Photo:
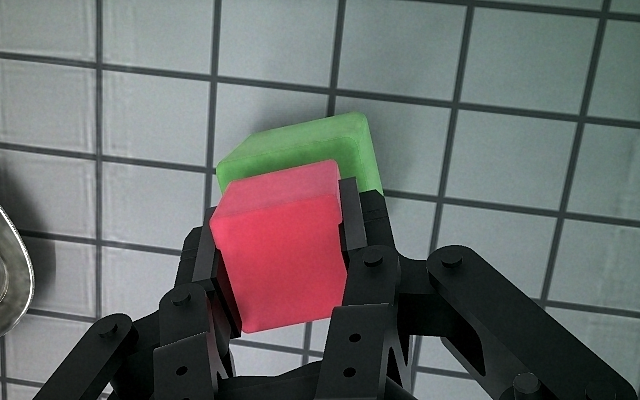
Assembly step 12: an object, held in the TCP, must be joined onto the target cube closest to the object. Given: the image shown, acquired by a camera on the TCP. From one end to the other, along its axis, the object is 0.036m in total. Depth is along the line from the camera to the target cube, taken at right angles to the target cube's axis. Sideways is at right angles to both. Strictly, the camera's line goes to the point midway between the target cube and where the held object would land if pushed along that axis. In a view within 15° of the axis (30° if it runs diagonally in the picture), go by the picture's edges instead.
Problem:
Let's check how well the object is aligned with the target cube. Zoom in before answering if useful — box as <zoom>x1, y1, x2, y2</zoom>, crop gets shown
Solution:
<zoom>200, 50, 470, 320</zoom>
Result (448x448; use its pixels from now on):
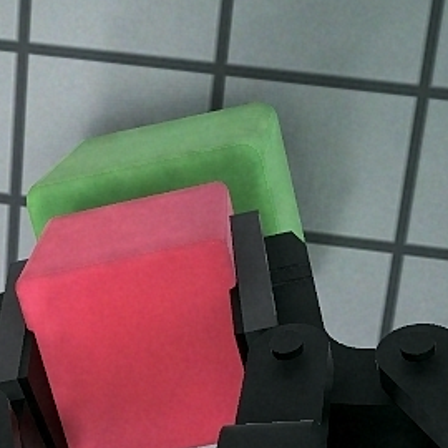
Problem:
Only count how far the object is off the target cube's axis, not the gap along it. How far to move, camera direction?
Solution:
2.5 mm away from the camera.
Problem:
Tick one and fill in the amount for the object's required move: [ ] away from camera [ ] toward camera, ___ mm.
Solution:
Away from camera, 2.5 mm
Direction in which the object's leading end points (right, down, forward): [0.03, -0.32, 0.95]
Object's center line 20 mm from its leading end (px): [150, 323]
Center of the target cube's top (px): [164, 280]
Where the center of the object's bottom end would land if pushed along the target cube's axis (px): [165, 268]
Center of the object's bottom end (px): [157, 284]
